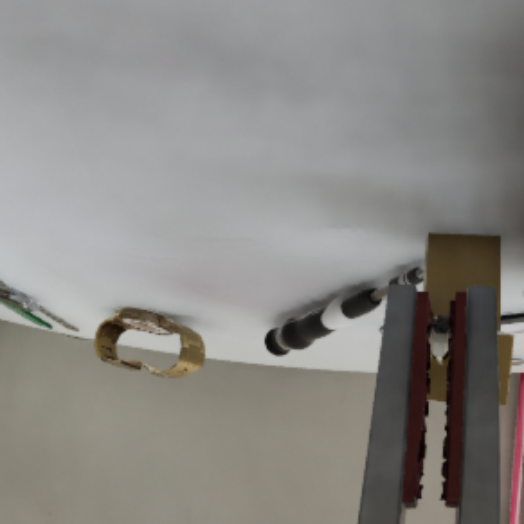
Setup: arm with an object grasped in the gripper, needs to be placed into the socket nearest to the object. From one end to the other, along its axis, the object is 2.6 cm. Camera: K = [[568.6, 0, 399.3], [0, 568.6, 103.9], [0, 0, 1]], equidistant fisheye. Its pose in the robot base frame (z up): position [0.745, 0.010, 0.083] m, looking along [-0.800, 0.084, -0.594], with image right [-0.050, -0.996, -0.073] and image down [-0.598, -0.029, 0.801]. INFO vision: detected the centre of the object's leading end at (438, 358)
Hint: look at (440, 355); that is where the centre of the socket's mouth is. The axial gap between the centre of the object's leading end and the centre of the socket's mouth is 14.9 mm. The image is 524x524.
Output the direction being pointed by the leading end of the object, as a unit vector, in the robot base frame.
[-1.00, 0.01, 0.09]

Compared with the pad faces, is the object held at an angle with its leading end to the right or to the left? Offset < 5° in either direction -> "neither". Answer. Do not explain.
neither

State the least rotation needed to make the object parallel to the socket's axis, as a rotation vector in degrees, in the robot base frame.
[0, -21, 1]

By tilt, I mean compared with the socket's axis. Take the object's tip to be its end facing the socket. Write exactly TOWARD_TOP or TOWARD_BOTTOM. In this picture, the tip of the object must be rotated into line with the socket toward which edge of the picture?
TOWARD_TOP

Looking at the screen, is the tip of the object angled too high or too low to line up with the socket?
Too low

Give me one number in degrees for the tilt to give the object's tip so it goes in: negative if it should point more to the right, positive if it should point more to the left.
-2°

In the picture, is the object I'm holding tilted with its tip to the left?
Yes

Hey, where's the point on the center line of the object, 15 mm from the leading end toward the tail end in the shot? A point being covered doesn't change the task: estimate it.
(439, 340)

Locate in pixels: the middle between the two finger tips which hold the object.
(441, 306)

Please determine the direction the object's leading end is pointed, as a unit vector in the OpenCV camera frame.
[0.03, 0.67, 0.74]

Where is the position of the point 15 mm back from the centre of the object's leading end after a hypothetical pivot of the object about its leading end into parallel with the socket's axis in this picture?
(437, 364)

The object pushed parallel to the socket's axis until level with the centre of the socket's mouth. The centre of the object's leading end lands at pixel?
(438, 354)

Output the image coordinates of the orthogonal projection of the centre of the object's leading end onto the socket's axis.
(440, 360)
